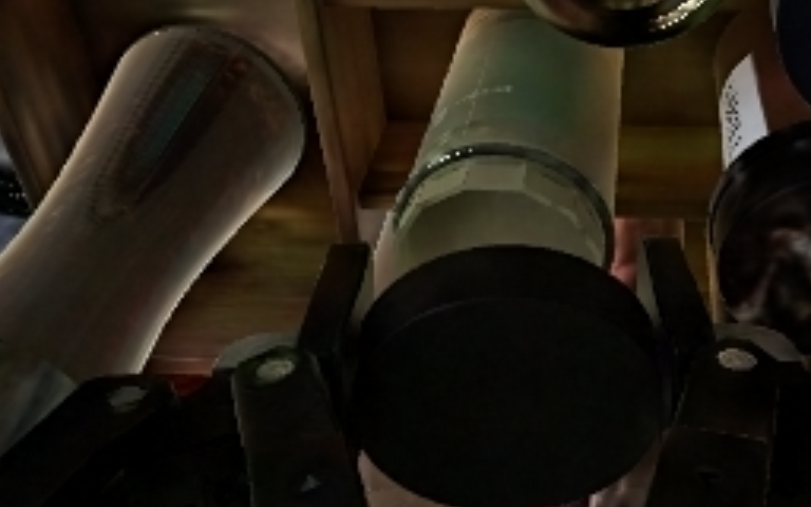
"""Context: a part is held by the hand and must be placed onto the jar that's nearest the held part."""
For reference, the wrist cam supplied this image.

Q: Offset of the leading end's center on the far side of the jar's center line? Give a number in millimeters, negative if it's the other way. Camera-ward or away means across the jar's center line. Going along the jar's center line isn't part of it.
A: -14

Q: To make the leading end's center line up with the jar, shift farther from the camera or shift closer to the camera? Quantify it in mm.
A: 14 mm farther

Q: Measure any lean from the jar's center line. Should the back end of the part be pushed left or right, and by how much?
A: Left, 8°

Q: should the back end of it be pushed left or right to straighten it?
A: left

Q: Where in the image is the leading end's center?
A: (506, 361)

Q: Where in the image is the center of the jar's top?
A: (496, 270)

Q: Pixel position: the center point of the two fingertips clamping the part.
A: (506, 280)

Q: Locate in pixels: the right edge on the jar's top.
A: (601, 290)

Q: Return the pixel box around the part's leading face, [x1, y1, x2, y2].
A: [355, 243, 657, 460]

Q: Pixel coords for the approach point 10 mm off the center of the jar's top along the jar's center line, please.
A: (489, 301)

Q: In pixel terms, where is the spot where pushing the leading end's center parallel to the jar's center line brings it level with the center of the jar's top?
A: (530, 221)
